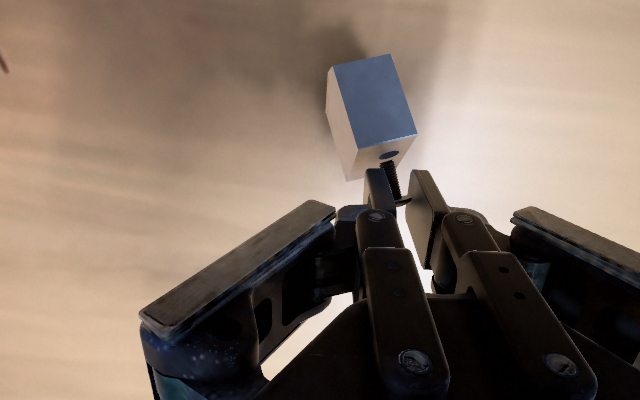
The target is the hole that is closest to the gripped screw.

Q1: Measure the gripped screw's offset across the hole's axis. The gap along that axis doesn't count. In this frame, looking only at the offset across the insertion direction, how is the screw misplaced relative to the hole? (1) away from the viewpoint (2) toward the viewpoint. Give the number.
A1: 2
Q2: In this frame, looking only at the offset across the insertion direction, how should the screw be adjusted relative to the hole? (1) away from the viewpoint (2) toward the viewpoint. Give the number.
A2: 1
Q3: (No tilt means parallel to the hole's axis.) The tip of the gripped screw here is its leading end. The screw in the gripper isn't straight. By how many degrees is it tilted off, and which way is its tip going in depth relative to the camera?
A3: 18°, tip toward the camera
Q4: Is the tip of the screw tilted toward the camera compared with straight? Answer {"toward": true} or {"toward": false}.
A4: {"toward": true}
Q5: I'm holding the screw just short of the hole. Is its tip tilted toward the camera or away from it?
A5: Toward the camera.
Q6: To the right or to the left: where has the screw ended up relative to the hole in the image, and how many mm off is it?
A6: To the left, 1.7 mm
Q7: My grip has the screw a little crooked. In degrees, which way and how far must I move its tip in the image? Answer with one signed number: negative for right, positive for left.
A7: 5°
